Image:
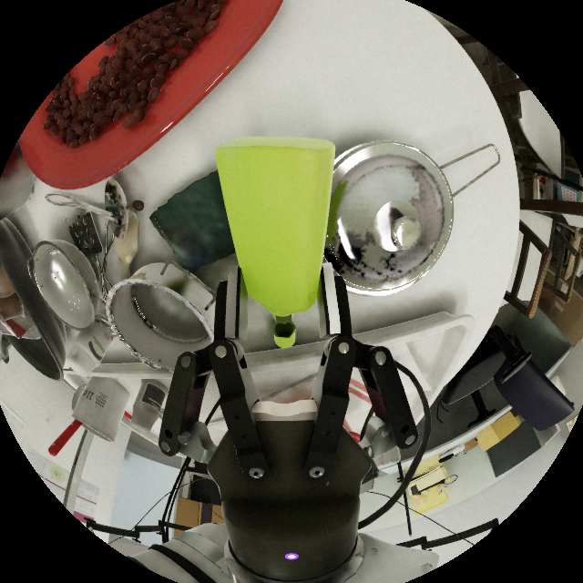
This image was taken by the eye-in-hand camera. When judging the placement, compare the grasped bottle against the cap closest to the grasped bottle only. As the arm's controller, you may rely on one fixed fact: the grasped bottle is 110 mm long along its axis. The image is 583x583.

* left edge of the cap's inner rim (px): (274, 330)
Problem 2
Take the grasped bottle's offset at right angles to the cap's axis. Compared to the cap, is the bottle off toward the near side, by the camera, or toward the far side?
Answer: Toward the near side, 8.7 mm.
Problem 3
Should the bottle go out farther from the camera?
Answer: Yes
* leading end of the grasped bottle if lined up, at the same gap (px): (281, 305)
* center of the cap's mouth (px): (284, 329)
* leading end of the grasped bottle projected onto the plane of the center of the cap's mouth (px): (285, 337)
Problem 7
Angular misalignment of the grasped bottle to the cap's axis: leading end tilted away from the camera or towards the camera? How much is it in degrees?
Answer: away, 6°
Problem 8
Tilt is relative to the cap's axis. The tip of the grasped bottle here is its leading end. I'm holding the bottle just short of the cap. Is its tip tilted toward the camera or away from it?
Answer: Away from the camera.
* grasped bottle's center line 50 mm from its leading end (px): (279, 263)
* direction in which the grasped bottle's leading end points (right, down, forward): [0.01, 0.62, 0.79]
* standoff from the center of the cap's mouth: 29.9 mm
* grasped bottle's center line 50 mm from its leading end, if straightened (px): (277, 256)
